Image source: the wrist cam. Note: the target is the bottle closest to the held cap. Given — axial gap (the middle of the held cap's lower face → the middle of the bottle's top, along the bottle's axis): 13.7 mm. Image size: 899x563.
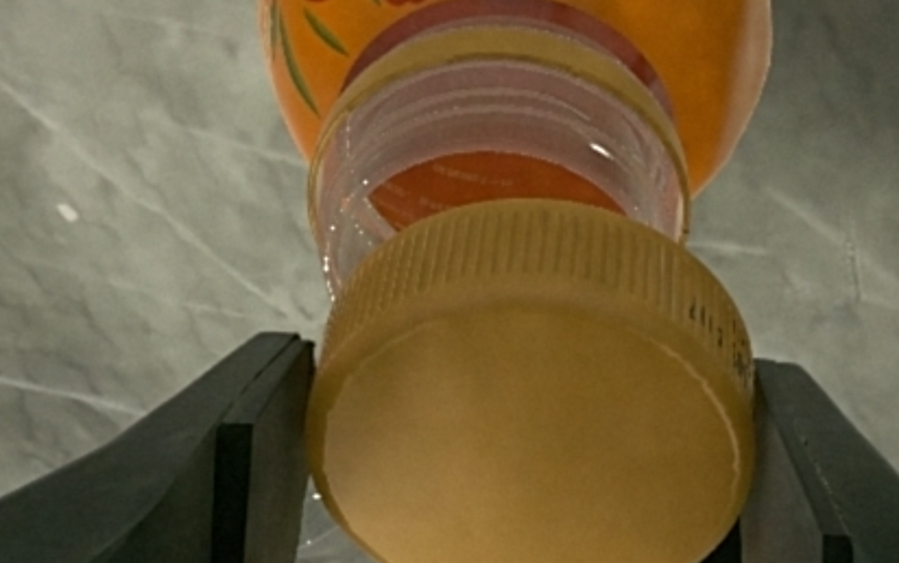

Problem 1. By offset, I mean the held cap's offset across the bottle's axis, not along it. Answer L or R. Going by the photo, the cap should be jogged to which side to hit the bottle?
L
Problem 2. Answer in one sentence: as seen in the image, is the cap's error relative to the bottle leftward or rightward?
Its error is rightward.
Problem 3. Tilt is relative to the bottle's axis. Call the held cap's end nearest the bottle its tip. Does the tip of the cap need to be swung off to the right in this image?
No.
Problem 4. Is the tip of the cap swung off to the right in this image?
Yes.
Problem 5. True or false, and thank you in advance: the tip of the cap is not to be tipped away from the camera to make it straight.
True
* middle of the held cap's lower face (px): (538, 374)
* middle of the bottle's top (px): (493, 279)
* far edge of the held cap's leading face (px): (525, 523)
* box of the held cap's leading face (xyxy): [324, 197, 753, 524]
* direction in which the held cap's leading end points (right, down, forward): [0.02, -0.61, 0.79]
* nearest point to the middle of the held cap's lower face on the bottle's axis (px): (485, 373)
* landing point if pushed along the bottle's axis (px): (543, 280)
